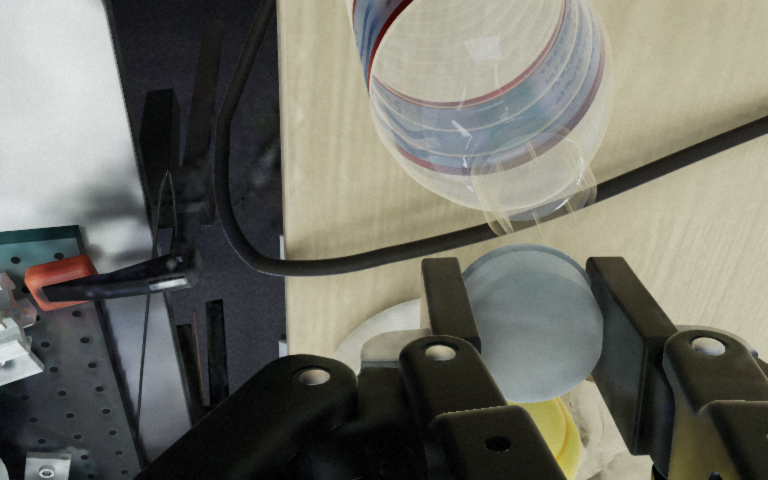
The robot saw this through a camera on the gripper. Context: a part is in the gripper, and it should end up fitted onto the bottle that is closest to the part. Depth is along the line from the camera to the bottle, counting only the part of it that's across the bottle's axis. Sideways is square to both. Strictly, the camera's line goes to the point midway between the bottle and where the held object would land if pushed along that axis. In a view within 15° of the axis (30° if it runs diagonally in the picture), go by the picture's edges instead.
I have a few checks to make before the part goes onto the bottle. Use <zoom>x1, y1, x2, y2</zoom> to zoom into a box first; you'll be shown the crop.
<zoom>280, 30, 670, 420</zoom>
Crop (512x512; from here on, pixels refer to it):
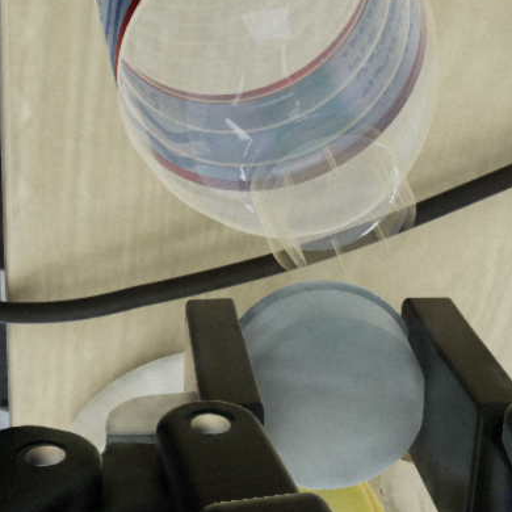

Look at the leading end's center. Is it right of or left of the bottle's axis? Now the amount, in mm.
Left, 12.0 mm

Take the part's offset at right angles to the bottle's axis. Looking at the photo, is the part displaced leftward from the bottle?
Yes

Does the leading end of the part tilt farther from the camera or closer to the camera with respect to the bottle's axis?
Farther

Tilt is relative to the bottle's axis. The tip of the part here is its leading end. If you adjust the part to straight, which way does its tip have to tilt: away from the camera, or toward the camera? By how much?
Toward the camera, 21.4 degrees

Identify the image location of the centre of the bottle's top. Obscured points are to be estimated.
[343, 226]

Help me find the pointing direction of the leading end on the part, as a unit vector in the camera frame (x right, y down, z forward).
[-0.02, -0.37, 0.93]

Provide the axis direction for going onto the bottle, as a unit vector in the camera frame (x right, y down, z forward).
[-0.14, -0.66, 0.74]

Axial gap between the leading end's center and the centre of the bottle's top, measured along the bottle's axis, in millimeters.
30.2 mm

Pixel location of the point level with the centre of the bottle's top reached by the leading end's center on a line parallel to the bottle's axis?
[270, 240]

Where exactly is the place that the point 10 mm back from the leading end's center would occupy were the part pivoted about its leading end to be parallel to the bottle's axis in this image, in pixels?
[335, 421]
